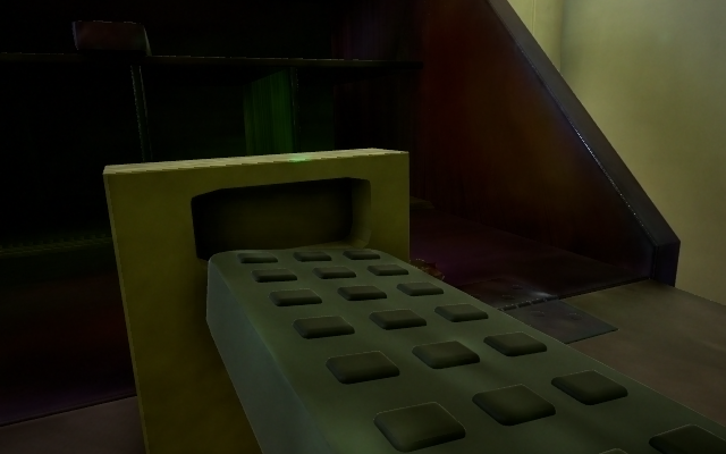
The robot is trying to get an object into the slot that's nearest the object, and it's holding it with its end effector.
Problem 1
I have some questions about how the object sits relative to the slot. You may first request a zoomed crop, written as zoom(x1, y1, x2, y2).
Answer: zoom(20, 4, 470, 454)
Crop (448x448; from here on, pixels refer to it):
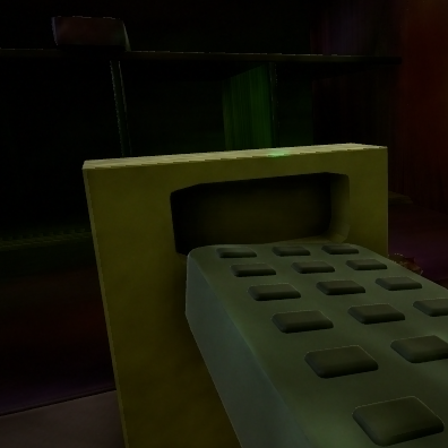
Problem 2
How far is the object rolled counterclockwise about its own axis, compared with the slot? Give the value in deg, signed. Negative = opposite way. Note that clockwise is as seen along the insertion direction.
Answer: -8
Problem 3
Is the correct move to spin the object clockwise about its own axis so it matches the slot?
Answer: No
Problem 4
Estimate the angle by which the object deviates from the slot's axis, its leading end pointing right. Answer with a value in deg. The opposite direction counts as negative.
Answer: 0
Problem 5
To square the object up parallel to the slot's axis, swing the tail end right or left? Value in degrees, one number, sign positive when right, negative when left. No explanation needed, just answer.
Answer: 0
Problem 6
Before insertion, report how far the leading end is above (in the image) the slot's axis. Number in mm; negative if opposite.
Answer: -14.6
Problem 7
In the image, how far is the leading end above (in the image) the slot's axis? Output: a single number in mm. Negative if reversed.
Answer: -14.6
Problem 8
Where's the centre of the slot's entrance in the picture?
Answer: (268, 217)
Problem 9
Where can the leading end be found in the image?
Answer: (274, 275)
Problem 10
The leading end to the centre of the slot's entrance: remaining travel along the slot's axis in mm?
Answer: 3.2 mm
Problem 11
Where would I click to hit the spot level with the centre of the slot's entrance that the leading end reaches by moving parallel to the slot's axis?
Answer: (270, 272)
